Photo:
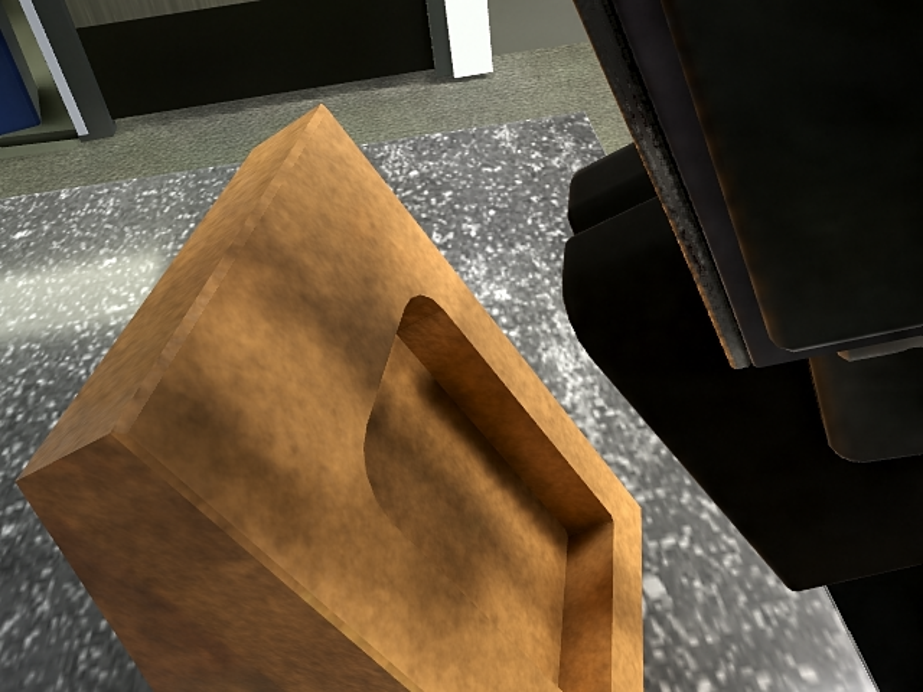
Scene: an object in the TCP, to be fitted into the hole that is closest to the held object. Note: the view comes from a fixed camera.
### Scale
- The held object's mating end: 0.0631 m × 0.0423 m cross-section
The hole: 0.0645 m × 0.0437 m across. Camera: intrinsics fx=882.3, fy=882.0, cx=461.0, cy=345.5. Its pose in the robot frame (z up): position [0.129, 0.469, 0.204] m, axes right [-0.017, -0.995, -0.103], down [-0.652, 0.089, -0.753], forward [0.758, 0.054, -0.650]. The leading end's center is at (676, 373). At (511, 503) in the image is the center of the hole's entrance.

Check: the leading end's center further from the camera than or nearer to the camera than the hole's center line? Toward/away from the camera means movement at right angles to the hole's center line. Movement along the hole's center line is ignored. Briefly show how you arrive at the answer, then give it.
Leading end at (676, 373), hole at (511, 503)
Gap along the axis ≈ 28.7 mm
Pushed straight in, it lands at (519, 433)
Its miss has a component of 31.3 px further from the camera
Scale that way ≈ 2.77 px/mm
Offset = 31.3 / 2.77 = 11.3 mm
So: further
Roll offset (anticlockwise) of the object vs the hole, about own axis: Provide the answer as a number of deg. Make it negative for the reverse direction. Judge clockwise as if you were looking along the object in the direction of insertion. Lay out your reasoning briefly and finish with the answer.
Across its leading end, its midline runs from (560, 229) to (770, 491)
Matched to the hole, that would run from (560, 227) to (771, 493)
So it's rolled about 1° anticlockwise
So: 1
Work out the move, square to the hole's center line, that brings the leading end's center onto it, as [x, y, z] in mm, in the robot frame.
[-15.0, 2.2, 0.3]
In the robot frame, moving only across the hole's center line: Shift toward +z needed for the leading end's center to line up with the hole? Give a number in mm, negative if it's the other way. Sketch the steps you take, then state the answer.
Move toward the bottom of the picture ≈ 10.1 mm, along [-0.72, -0.26, -0.64]
Move further from the camera ≈ -11.3 mm, along [0.68, -0.43, -0.59]
z: 10.1 × -0.64 + -11.3 × -0.59 = 0.2 mm
So: 0.2
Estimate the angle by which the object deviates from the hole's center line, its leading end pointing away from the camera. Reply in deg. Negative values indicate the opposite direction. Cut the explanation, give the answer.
2
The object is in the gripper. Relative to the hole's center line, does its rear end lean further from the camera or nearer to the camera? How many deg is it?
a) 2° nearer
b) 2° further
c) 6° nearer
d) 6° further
a
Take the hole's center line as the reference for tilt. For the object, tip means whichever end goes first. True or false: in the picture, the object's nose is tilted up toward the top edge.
False
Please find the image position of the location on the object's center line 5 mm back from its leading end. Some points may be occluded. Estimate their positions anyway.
(705, 360)
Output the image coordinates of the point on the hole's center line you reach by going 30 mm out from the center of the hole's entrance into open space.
(690, 442)
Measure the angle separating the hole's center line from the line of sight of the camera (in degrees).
62
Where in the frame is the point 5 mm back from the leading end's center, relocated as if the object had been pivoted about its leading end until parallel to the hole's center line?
(706, 361)
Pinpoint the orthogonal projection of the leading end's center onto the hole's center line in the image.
(682, 445)
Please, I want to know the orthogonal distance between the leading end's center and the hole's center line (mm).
15.1
